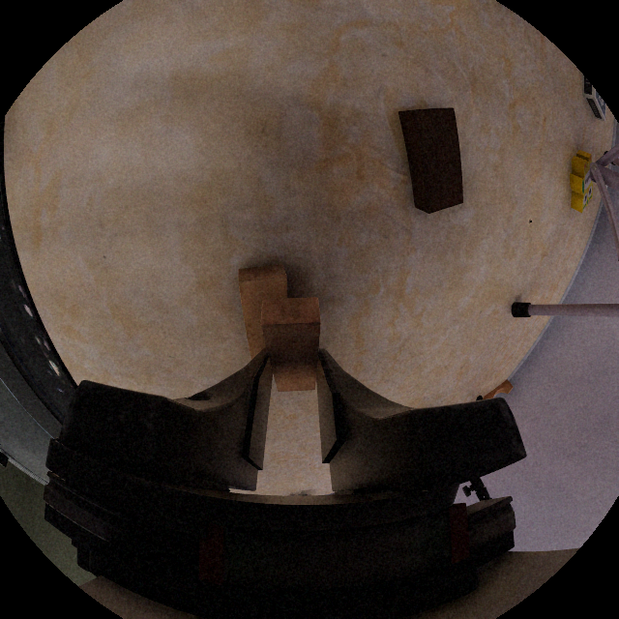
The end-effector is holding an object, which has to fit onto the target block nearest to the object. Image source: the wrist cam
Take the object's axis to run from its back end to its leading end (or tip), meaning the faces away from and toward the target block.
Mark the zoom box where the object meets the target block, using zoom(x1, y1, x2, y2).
zoom(200, 210, 400, 410)
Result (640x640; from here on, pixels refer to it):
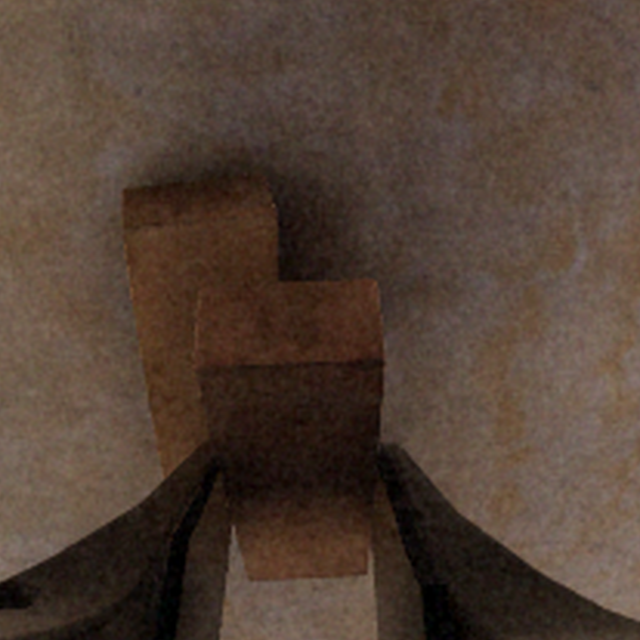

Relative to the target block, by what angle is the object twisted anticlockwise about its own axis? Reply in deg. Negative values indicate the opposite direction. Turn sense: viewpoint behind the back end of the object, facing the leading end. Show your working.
Across its leading end, its midline runs from (227, 428) to (368, 422)
Matched to the target block, that would run from (226, 426) to (368, 424)
So it's rolled about 3° anticlockwise
So: 3

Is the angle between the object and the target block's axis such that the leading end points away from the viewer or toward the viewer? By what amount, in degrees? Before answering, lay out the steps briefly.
Leading end at (297, 425)
10 mm back along its center line: (299, 474)
If it were straight, that would be at (309, 465)
The difference has a component of 8.0 px away from the viewer
At about 3.87 px/mm, that's 8.0 / 3.87 = 2.1 mm
Its back end leans asin(2.1 / 10) = 12° that way, so its leading end points toward the viewer
So: toward, 12 degrees

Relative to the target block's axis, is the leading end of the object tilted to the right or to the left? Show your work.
Leading end at (297, 425)
10 mm back along its center line: (299, 474)
If it were straight, that would be at (309, 465)
The difference has a component of 11.4 px to the left
At about 5.84 px/mm, that's 11.4 / 5.84 = 2.0 mm
Its back end leans asin(2.0 / 10) = 12° that way, so its leading end points to the right
So: right

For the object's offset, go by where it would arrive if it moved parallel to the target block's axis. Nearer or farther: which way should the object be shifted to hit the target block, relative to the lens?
Nearer

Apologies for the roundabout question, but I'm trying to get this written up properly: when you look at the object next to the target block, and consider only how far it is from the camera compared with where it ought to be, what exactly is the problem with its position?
It's too far from the camera

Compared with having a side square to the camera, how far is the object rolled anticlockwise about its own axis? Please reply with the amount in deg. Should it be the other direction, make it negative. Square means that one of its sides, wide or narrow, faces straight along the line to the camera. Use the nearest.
1

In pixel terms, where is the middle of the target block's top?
(216, 399)

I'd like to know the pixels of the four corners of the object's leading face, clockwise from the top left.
(198, 284), (377, 277), (362, 515), (247, 520)

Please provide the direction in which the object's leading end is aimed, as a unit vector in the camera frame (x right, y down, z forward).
[-0.07, -0.76, 0.64]

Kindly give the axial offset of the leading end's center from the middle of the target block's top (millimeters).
10.4 mm

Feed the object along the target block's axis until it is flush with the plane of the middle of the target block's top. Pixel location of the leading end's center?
(286, 388)
